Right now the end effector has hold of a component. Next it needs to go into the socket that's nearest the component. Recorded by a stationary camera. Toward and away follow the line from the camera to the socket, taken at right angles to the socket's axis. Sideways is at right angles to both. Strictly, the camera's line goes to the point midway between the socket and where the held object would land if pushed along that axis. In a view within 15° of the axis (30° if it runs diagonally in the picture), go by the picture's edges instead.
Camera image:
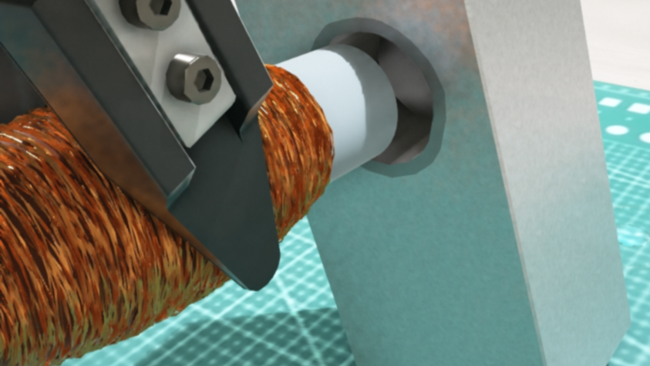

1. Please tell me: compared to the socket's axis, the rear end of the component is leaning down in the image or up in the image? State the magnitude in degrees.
Up, 5.2°

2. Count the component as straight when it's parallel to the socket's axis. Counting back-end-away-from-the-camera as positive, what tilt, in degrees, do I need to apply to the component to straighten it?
3.4 degrees

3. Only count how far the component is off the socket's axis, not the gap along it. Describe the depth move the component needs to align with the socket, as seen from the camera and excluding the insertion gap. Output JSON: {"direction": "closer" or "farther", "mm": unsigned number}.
{"direction": "closer", "mm": 2.6}

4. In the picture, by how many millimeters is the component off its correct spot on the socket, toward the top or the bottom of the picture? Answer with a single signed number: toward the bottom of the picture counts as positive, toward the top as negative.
-2.2 mm

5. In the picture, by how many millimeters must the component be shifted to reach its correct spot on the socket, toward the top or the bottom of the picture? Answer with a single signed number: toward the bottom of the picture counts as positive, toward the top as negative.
+2.2 mm
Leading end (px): [348, 103]
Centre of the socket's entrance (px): [373, 99]
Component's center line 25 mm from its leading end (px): [265, 141]
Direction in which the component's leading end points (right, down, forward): [0.57, -0.36, 0.74]
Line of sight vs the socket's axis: 43.5°
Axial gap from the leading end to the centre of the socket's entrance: 4.1 mm
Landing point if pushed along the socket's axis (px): [360, 95]
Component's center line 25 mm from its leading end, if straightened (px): [267, 155]
